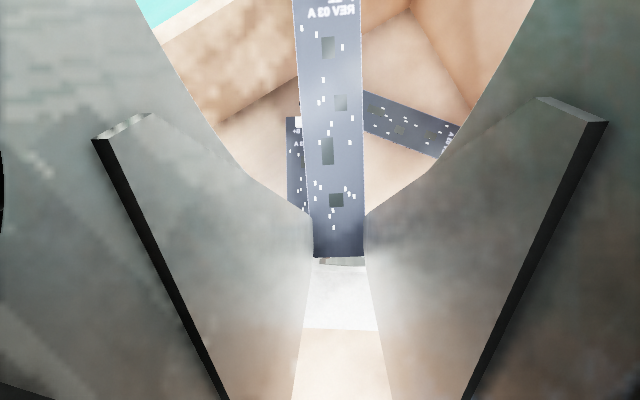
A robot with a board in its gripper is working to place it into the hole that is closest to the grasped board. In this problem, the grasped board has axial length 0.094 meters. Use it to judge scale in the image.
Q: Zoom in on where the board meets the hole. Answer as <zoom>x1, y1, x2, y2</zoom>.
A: <zoom>220, 30, 480, 290</zoom>
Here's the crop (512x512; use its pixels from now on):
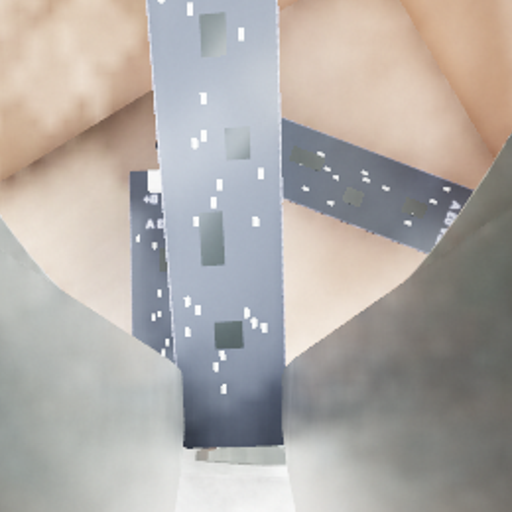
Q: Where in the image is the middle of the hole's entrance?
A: [271, 455]
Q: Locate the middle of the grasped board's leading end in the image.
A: [234, 446]
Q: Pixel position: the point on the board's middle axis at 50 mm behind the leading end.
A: [221, 170]
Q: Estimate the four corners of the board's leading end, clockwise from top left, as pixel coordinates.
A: [182, 446], [287, 443], [288, 446], [182, 449]
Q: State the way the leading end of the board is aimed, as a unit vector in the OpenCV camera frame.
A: [0.06, 0.96, 0.29]
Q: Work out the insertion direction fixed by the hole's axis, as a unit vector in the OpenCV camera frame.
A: [0.00, 0.94, 0.33]
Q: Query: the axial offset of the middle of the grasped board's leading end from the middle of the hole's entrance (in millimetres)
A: 2.7 mm
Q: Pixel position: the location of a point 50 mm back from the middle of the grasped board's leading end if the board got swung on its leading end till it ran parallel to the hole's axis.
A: [242, 170]
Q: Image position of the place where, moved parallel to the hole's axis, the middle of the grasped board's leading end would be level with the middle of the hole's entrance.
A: [234, 458]
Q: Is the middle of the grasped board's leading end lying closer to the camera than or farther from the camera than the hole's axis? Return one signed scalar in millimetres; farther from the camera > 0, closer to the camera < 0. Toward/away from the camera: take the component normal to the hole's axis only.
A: -2.0
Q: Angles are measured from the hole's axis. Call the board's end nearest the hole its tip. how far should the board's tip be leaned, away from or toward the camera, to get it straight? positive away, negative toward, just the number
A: +2°
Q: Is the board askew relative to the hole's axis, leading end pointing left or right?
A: Right
